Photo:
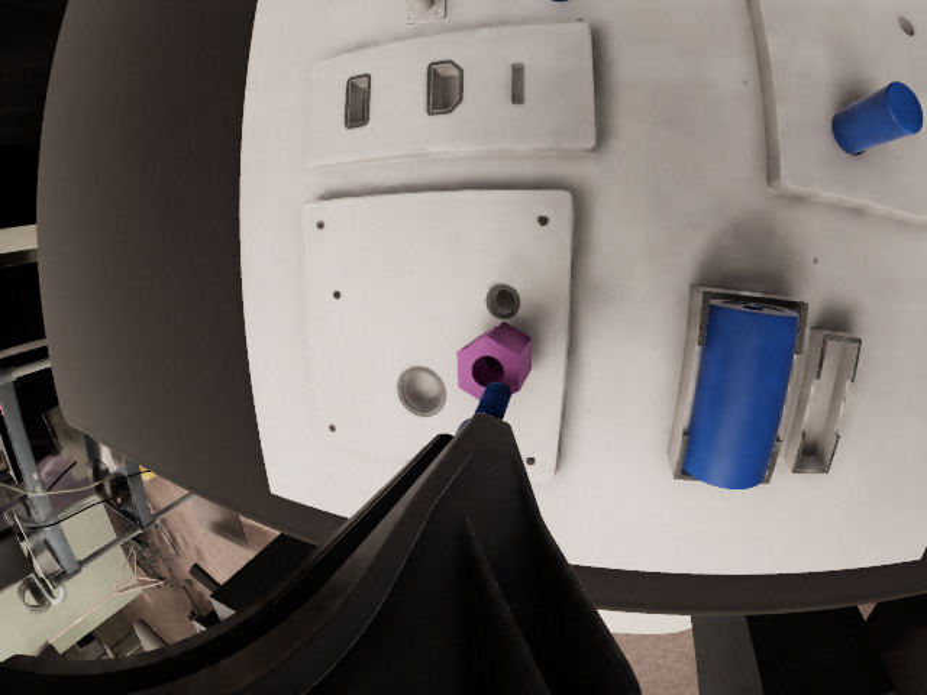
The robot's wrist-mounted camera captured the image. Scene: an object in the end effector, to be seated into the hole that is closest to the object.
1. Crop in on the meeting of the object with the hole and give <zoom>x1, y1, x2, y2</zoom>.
<zoom>430, 330, 580, 480</zoom>
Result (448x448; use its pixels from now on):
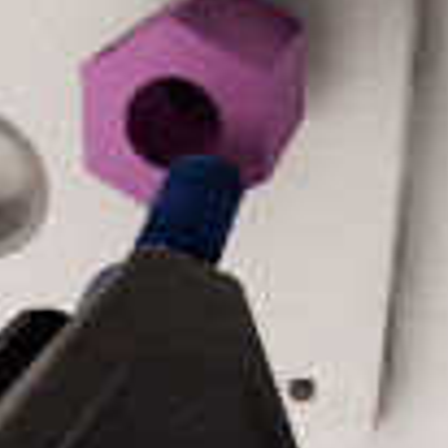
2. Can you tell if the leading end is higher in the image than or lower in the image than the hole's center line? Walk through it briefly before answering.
Leading end at (205, 184), hole at (172, 124)
Gap along the axis ≈ 2.7 mm
Pushed straight in, it lands at (211, 175)
Its miss has a component of 47.7 px toward the bottom of the picture
Scale that way ≈ 9.19 px/mm
Offset = 47.7 / 9.19 = 5.2 mm
Answer: Lower
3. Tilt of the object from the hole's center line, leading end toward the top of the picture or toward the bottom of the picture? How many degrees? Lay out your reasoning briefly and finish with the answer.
Leading end at (205, 184)
10 mm back along its center line: (181, 243)
If it were straight, that would be at (181, 218)
The difference has a component of 27.1 px toward the bottom of the picture
At about 9.76 px/mm, that's 27.1 / 9.76 = 2.8 mm
Its rear end leans asin(2.8 / 10) = 16° that way, so its leading end points toward the top of the picture
Answer: Up, 16°
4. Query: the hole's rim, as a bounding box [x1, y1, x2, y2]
[124, 76, 221, 171]
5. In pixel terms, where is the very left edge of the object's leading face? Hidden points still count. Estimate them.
(165, 180)
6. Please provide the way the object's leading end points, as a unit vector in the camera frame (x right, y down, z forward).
[0.29, -0.49, 0.82]
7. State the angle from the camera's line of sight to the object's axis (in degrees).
38°
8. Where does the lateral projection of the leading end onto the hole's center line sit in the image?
(165, 131)
